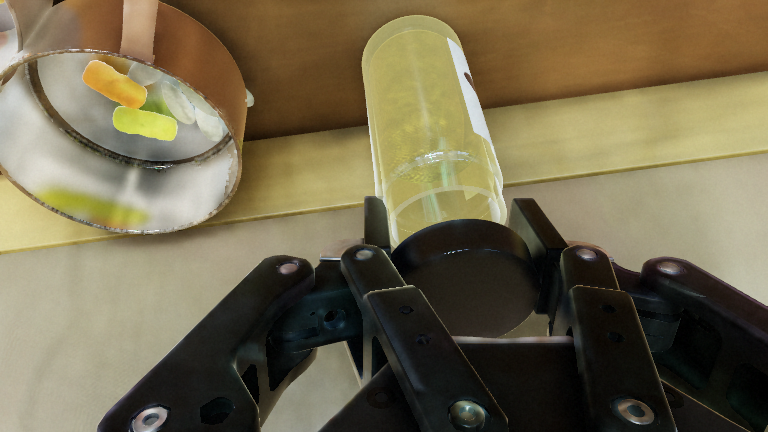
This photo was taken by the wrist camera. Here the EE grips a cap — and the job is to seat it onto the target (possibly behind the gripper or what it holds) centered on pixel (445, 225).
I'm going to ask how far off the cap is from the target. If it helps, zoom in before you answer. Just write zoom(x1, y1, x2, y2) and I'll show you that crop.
zoom(360, 130, 570, 340)
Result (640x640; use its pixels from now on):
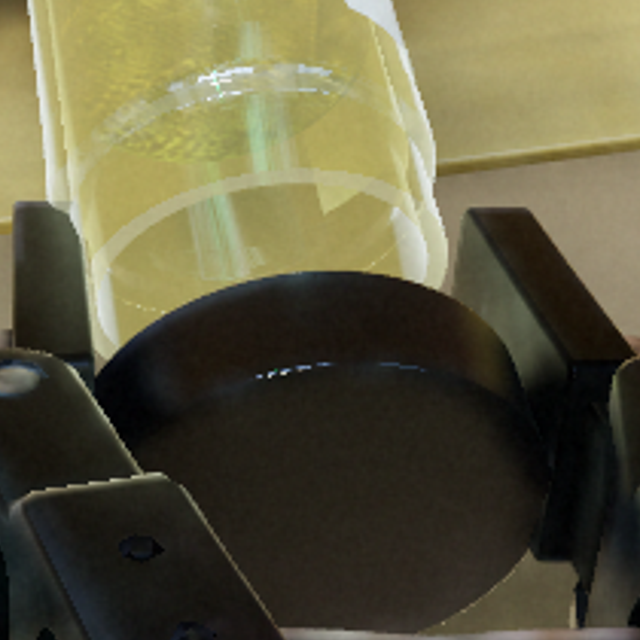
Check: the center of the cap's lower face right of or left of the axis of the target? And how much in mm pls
right, 0.3 mm
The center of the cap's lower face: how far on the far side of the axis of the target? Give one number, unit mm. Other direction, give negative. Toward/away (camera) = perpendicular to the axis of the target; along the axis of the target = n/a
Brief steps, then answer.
Leading end at [294, 433], target at [261, 290]
Gap along the axis ≈ 15.6 mm
Pushed straight on, it lands at [267, 304]
Its miss has a component of 15.6 px away from the camera
Scale that way ≈ 5.42 px/mm
Offset = 15.6 / 5.42 = 2.9 mm
So: 2.9
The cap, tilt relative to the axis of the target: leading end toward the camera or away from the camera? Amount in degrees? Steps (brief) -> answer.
If it were straight, the cap would be seen about 61° from end-on
It's seen about 50° from end-on
Its tail end leans 61 - 50 = 11° toward the camera, so its leading end points away from the camera
So: away, 11°
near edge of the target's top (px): [237, 174]
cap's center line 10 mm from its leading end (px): [312, 513]
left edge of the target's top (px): [79, 327]
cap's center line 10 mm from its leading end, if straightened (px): [313, 524]
